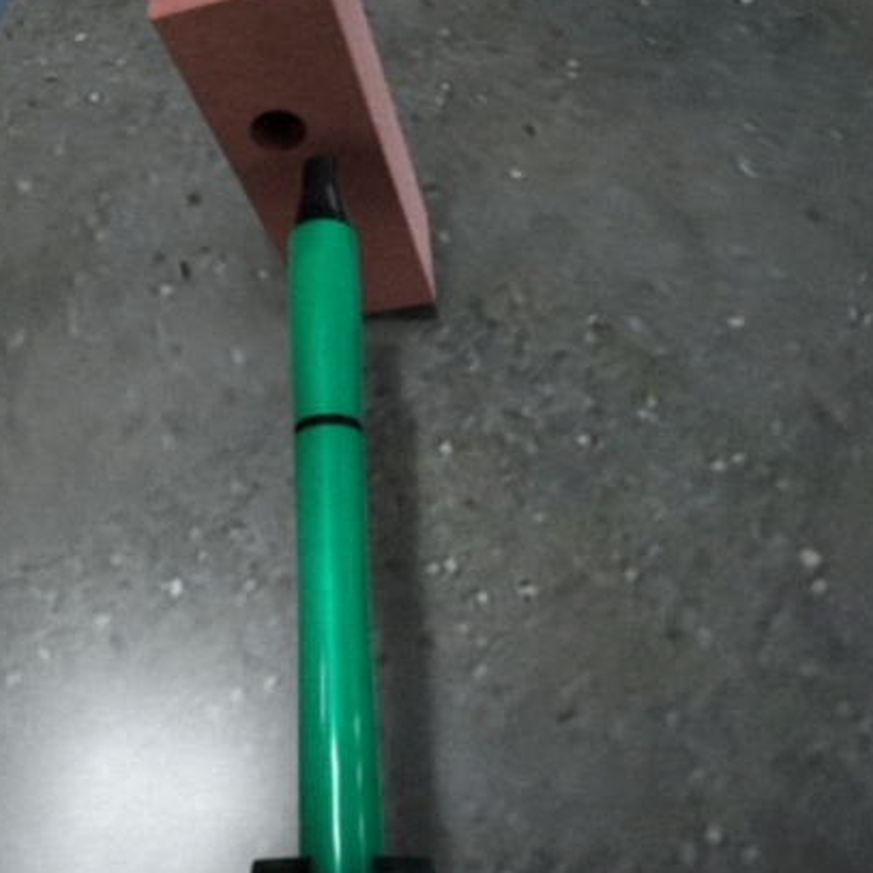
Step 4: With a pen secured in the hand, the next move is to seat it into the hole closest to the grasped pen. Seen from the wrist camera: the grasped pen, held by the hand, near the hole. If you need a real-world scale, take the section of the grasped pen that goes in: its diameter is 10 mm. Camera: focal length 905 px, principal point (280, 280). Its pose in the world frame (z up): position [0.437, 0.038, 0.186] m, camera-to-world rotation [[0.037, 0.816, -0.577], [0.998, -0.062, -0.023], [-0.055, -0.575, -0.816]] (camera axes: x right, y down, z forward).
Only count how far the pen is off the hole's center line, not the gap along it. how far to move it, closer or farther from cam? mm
closer, 2.9 mm
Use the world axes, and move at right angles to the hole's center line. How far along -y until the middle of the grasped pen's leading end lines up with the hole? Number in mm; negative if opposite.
7.6
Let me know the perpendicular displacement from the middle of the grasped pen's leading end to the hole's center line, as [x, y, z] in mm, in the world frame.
[-0.4, -7.6, 3.2]
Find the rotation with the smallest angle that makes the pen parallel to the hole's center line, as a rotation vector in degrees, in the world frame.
[0, -1, -1]
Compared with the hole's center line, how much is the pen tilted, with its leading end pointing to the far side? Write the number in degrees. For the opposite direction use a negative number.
-1
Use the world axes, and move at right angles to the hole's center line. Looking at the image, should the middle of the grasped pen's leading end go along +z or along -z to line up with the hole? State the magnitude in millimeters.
3.2 mm +z
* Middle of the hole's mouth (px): (278, 131)
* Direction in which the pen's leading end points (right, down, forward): [0.00, -0.83, 0.56]
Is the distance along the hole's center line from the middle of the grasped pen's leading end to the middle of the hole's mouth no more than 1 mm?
No
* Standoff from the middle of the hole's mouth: 5.4 mm
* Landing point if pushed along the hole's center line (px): (319, 142)
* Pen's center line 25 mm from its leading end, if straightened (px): (321, 274)
